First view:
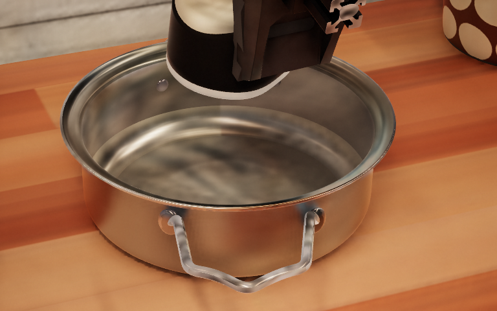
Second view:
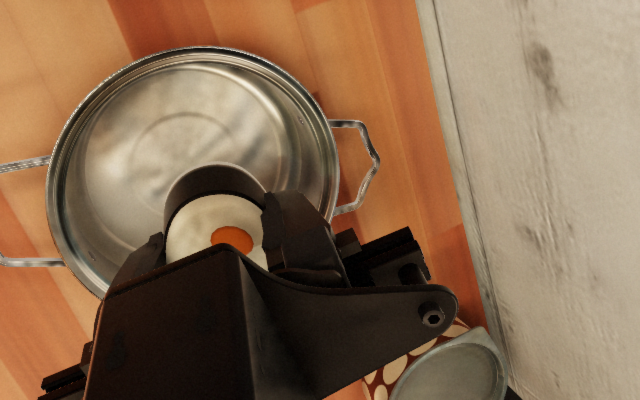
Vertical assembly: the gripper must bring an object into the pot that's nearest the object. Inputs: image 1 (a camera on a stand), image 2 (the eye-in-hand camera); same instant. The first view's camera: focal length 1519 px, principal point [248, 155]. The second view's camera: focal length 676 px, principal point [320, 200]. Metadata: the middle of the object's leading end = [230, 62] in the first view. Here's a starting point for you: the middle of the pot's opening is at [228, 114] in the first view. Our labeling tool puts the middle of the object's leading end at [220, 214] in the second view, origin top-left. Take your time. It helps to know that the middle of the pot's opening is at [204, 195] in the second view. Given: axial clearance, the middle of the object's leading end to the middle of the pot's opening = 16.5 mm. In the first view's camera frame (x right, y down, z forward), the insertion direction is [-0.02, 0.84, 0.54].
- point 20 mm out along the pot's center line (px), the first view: [228, 54]
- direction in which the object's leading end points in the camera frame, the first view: [-0.13, 0.73, 0.67]
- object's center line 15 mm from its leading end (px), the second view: [224, 239]
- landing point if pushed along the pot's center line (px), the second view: [208, 196]
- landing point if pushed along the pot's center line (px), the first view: [230, 111]

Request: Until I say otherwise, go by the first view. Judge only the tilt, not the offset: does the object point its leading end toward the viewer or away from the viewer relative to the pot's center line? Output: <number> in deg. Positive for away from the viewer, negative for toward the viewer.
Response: 10

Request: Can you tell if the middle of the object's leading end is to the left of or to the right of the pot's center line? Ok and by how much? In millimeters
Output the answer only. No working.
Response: right, 0.6 mm

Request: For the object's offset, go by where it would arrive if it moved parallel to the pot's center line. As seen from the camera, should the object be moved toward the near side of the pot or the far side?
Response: near

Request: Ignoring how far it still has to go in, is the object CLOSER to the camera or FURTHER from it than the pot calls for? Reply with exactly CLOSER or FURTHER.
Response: FURTHER

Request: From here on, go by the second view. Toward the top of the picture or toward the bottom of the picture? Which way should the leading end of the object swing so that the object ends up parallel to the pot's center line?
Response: down

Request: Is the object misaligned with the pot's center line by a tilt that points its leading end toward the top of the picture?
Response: yes
